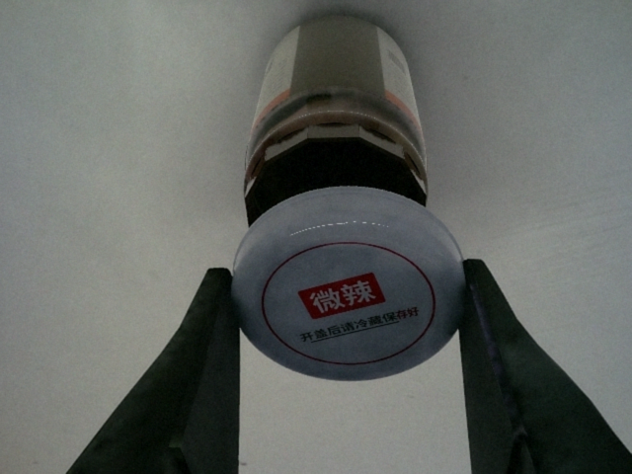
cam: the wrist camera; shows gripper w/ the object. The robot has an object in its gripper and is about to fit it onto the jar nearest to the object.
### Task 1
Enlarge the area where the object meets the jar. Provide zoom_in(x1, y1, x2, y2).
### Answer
zoom_in(170, 60, 490, 380)
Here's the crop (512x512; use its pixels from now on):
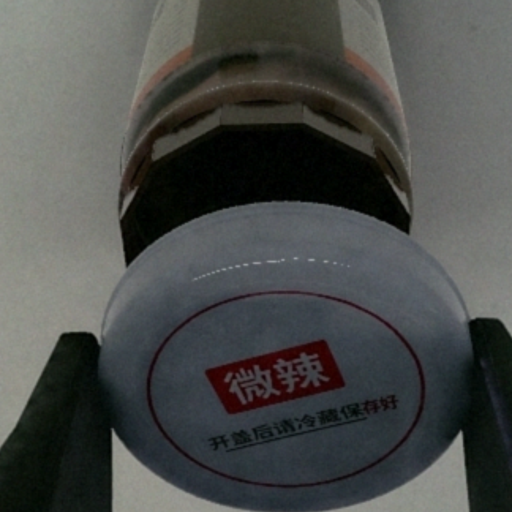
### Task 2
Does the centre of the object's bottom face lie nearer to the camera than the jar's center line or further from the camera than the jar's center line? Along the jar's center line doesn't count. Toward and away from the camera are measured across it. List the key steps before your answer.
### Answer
Leading end at (284, 352), jar at (265, 250)
Gap along the axis ≈ 26.2 mm
Pushed straight on, it lands at (283, 261)
Its miss has a component of 10.6 px further from the camera
Scale that way ≈ 4.22 px/mm
Offset = 10.6 / 4.22 = 2.5 mm
Answer: Further
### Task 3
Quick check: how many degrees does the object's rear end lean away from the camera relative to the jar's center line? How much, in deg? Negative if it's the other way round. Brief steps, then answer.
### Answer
If it were straight, the object would be seen about 42° from end-on
It's seen about 43° from end-on
Its rear end leans 43 - 42 = 1° further from the camera, so its leading end points nearer to the camera
Answer: 1
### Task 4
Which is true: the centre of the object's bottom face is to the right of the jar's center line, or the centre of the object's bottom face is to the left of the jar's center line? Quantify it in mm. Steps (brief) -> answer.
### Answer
Leading end at (284, 352), jar at (265, 250)
Gap along the axis ≈ 26.2 mm
Pushed straight on, it lands at (283, 261)
Its miss has a component of 18.0 px to the right
Scale that way ≈ 5.22 px/mm
Offset = 18.0 / 5.22 = 3.4 mm
Answer: 3.4 mm right
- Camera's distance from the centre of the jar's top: 18.6 cm
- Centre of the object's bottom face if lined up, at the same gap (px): (264, 341)
